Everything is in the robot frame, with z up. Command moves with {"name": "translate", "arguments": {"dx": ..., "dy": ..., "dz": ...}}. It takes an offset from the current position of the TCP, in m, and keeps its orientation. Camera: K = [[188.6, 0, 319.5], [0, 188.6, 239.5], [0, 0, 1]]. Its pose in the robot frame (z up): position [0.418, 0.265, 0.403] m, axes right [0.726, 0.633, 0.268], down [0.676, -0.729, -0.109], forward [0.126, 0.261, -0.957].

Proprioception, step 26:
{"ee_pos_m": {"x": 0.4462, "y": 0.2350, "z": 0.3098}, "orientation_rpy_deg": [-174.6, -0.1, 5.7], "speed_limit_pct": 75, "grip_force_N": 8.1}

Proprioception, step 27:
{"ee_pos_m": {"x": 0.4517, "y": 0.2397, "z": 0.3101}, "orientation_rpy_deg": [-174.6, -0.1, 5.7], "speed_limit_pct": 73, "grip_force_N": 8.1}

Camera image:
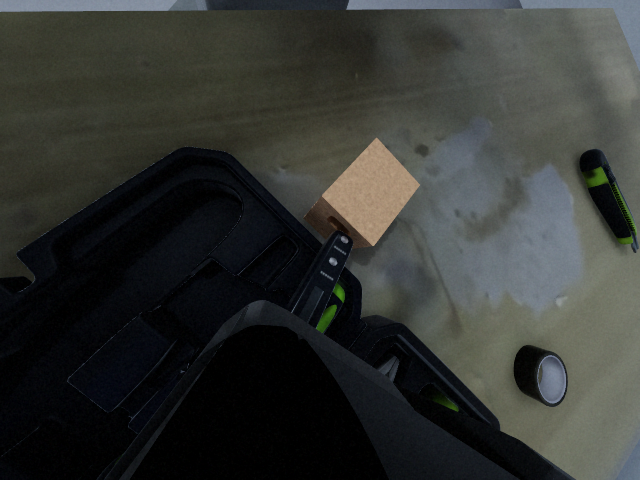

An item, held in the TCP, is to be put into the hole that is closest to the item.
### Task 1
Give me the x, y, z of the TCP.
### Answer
{"x": 0.4517, "y": 0.2397, "z": 0.3101}

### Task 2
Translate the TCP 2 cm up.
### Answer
{"name": "translate", "arguments": {"dx": 0.0000, "dy": 0.0000, "dz": 0.0200}}
